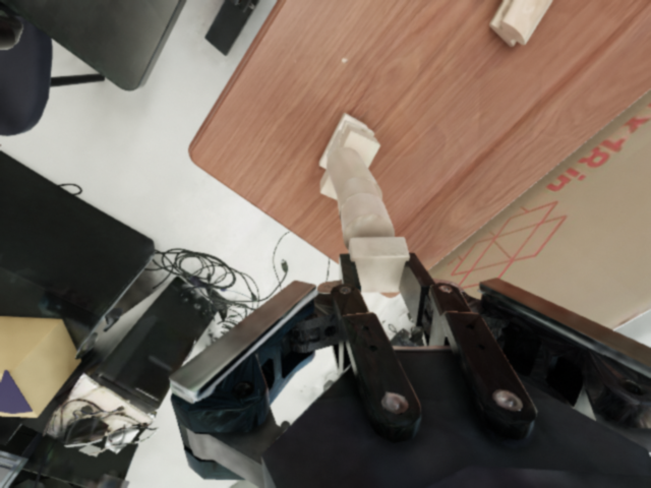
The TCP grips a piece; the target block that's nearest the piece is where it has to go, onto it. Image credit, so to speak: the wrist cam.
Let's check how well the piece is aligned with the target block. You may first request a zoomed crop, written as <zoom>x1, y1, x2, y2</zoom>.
<zoom>300, 190, 430, 320</zoom>
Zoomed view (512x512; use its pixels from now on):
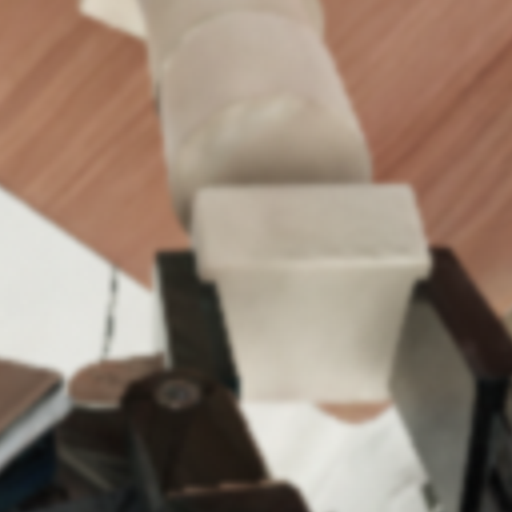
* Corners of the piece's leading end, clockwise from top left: (192, 183), (411, 180), (377, 323), (183, 325)
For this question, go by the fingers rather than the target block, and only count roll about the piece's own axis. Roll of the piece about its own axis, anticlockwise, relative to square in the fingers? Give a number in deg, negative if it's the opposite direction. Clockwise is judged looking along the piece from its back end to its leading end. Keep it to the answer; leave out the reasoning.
0.6
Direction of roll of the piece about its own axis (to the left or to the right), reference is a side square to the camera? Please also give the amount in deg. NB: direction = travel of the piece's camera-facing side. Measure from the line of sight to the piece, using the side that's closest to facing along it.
Right, 11.9°
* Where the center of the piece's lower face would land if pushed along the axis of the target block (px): (286, 240)
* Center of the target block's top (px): (271, 186)
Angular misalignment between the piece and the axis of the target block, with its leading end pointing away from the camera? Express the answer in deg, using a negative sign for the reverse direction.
-13.4
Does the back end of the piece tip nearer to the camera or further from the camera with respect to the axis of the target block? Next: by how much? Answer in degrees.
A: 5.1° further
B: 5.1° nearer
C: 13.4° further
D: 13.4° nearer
C
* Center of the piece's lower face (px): (290, 257)
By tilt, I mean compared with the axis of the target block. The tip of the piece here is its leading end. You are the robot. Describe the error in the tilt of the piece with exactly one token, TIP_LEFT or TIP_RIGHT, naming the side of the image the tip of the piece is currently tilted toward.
TIP_RIGHT
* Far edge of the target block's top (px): (294, 267)
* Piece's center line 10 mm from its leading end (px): (299, 311)
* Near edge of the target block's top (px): (247, 98)
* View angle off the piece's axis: 48.0°
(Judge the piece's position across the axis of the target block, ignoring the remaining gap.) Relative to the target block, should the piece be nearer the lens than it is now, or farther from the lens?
Nearer
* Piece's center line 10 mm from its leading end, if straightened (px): (302, 298)
